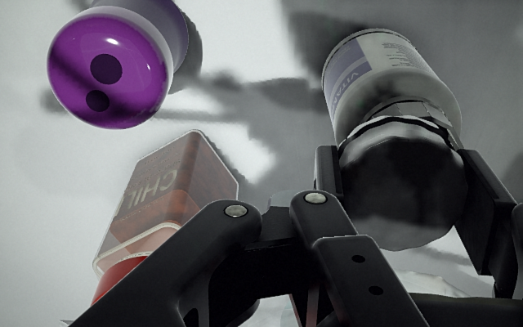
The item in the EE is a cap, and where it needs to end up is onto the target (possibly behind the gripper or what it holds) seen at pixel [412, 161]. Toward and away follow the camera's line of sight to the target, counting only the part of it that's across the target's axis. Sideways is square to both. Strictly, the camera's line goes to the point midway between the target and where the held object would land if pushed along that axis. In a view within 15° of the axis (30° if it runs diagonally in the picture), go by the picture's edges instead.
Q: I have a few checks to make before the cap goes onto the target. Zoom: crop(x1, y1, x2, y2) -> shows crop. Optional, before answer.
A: crop(250, 50, 490, 290)
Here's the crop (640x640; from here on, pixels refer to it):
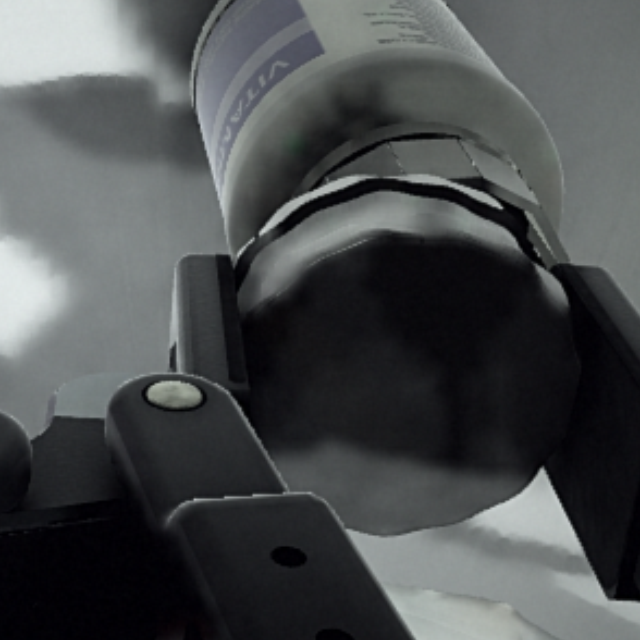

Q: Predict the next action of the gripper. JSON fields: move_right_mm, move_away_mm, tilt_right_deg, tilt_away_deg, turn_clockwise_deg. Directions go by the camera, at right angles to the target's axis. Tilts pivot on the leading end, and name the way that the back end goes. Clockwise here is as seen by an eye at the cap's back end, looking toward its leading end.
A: {"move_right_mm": 7.4, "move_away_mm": 6.5, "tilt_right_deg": 1, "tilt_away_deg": 5, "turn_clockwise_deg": 0}
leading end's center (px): (380, 330)
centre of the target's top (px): (434, 297)
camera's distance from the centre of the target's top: 18.4 cm
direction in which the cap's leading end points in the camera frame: [0.06, -0.43, 0.90]

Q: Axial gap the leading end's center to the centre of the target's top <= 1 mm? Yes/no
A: no
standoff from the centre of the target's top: 12 mm
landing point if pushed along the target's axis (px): (360, 280)
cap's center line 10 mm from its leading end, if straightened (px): (399, 375)
